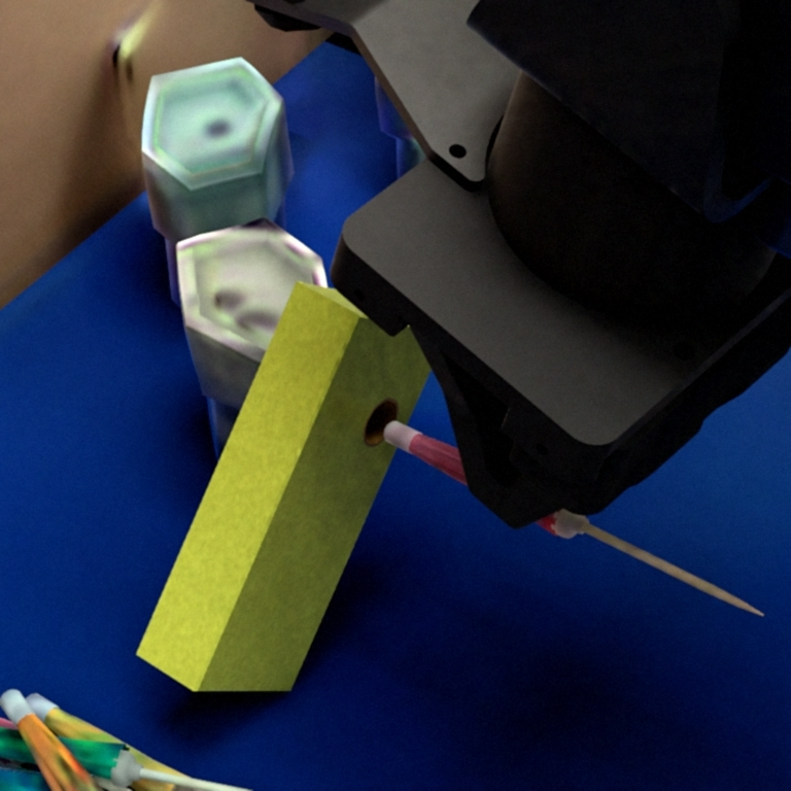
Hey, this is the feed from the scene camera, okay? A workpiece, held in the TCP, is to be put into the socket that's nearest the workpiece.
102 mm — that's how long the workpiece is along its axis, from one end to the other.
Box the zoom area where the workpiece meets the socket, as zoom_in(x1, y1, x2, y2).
zoom_in(350, 340, 500, 490)
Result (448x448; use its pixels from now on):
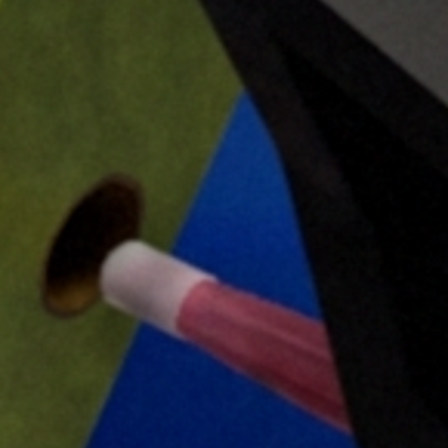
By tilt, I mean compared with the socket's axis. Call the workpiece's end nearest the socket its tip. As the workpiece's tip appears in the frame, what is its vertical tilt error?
Tip tilted down
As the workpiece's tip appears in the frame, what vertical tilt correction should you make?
Tip tilted up
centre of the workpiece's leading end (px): [114, 267]
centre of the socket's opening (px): [92, 246]
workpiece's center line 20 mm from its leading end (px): [319, 369]
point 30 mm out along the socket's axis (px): [406, 419]
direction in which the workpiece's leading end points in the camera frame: [-0.75, -0.36, 0.55]
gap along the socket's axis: 1.6 mm
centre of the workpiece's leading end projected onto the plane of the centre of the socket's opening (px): [97, 258]
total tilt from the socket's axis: 4 degrees
